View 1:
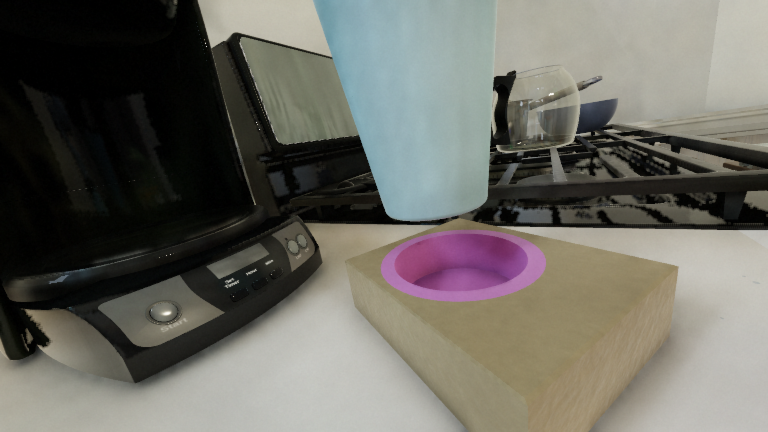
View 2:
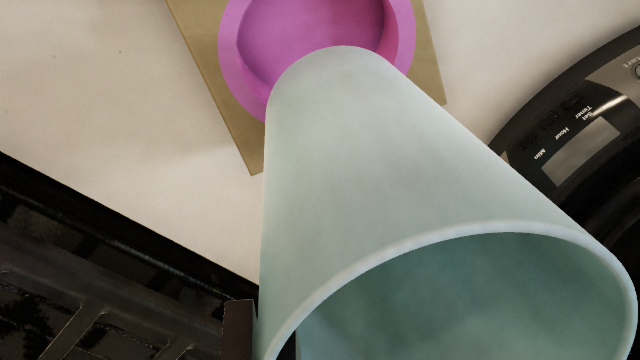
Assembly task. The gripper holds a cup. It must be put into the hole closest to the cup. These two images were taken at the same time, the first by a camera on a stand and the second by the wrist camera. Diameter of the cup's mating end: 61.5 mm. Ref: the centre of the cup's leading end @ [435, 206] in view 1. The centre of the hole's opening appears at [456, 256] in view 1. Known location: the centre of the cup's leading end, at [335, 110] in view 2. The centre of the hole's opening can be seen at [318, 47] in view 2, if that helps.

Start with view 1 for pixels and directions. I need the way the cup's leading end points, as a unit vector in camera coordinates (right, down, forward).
[0.19, 0.95, 0.26]

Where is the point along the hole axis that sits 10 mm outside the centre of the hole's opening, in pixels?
[454, 239]

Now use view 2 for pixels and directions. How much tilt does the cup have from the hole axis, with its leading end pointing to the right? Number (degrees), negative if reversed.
-1

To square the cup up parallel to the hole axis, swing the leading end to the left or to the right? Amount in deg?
right, 1 degree

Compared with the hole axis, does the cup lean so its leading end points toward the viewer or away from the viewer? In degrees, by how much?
toward, 1 degree

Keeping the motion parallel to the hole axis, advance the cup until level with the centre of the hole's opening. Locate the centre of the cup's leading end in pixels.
[325, 82]

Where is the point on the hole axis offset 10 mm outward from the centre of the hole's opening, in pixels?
[322, 57]

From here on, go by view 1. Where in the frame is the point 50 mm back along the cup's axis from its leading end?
[421, 112]

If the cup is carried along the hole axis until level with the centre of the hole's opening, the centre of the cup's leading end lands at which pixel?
[440, 247]

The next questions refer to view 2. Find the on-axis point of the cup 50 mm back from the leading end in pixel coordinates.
[367, 182]

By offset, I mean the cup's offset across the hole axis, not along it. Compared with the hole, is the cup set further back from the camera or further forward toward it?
Further back

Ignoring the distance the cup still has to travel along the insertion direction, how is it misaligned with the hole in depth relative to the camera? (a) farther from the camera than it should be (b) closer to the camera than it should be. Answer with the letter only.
a
